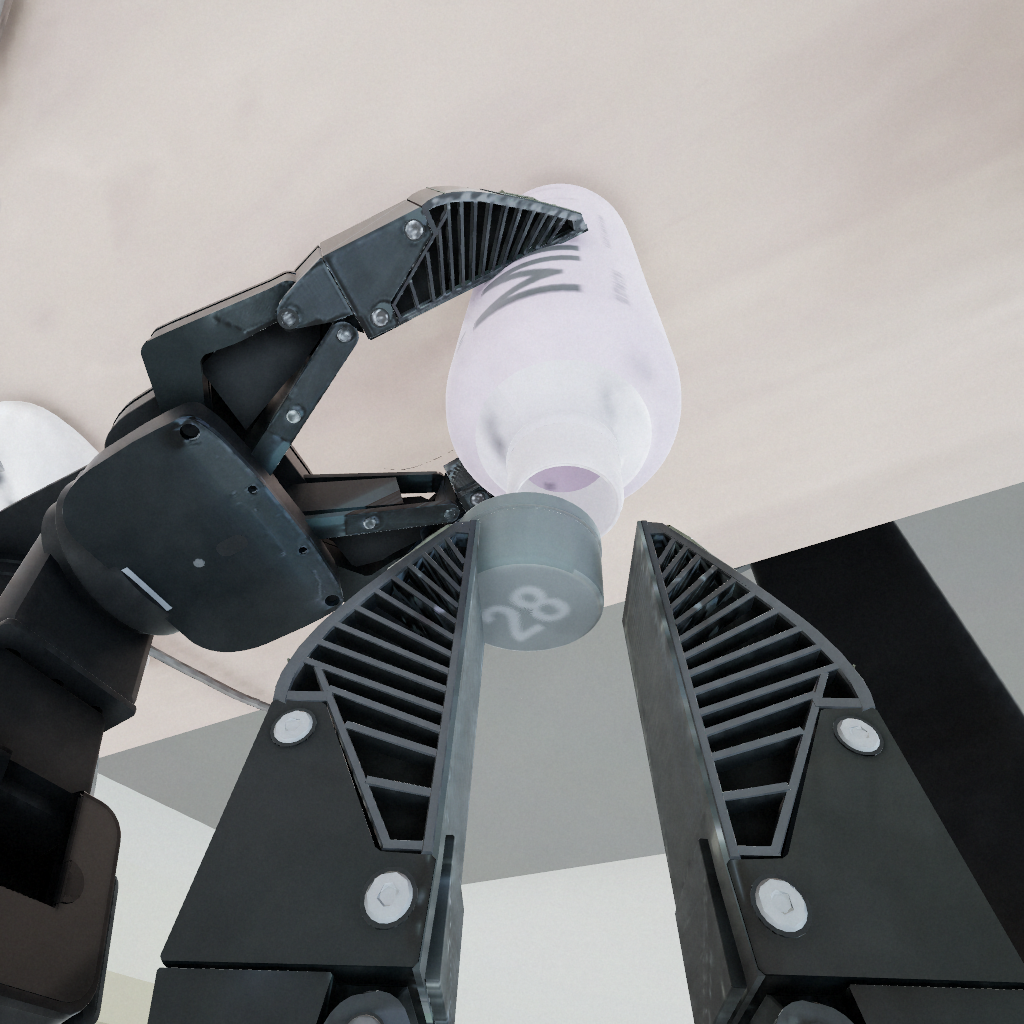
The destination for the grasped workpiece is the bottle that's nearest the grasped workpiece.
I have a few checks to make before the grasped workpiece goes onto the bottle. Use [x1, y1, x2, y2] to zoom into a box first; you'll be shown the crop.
[370, 310, 710, 650]
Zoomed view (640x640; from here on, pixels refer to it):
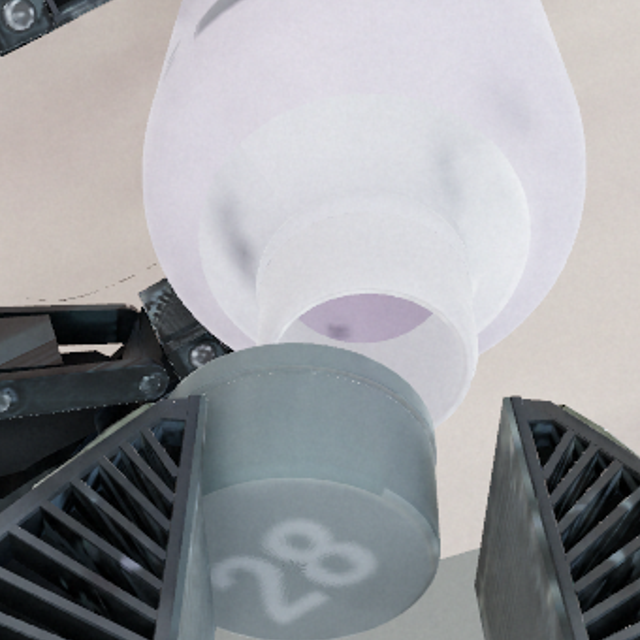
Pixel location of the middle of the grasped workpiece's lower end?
(295, 440)
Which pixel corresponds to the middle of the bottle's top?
(366, 371)
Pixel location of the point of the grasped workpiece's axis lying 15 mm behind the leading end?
(293, 551)
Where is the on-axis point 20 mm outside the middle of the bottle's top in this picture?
(370, 499)
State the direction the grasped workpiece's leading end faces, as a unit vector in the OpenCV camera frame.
[0.03, -0.71, 0.71]
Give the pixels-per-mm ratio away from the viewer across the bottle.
6.8
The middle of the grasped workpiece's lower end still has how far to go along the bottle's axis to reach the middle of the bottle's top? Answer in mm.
8 mm
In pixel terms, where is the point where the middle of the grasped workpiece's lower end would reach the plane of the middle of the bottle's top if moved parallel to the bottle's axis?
(296, 395)
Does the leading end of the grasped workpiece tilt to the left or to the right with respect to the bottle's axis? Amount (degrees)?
left, 1°
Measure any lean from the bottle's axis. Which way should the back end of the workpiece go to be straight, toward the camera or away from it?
Toward the camera, by 5°.
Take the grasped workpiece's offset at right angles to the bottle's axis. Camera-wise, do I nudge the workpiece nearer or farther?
nearer
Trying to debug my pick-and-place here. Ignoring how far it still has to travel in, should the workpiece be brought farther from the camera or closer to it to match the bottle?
Closer
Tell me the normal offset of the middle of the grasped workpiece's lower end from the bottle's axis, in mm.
9 mm
